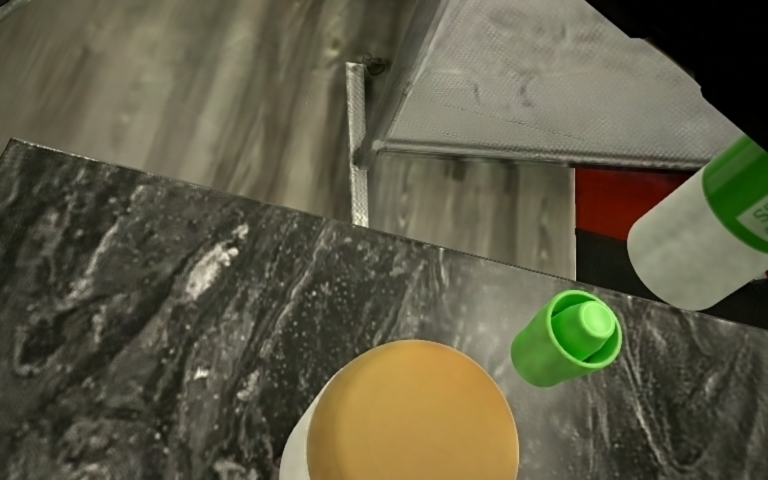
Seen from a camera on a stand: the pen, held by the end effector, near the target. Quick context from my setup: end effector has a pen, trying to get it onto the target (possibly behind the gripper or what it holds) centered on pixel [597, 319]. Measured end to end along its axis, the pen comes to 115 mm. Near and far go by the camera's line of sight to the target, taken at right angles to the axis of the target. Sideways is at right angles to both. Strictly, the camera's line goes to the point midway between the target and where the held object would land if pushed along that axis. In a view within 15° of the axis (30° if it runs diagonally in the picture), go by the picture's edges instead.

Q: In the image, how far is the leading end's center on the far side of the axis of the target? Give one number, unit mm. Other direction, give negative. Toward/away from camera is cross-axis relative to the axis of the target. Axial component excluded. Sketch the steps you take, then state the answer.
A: Leading end at x=673, y=262, target at x=597, y=319
Gap along the axis ≈ 32.6 mm
Pushed straight on, it lands at x=575, y=326
Its miss has a component of 22.2 px toward the camera
Scale that way ≈ 3.74 px/mm
Offset = 22.2 / 3.74 = 5.9 mm
Answer: -5.9
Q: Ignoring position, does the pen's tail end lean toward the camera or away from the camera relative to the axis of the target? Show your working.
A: If it were straight, the pen would be seen about 46° from end-on
It's seen about 50° from end-on
Its tail end leans 50 - 46 = 4° away from the camera, so its leading end points toward the camera
Answer: away
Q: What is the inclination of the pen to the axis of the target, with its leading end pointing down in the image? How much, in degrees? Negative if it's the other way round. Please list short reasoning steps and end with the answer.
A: Leading end at x=673, y=262
10 mm back along its center line: x=714, y=232
If it were straight, that would be at x=713, y=236
The difference has a component of 2.4 px up in the image
At about 6.64 px/mm, that's 2.4 / 6.64 = 0.4 mm
Its tail end leans asin(0.4 / 10) = 2° that way, so its leading end points down in the image
Answer: 2
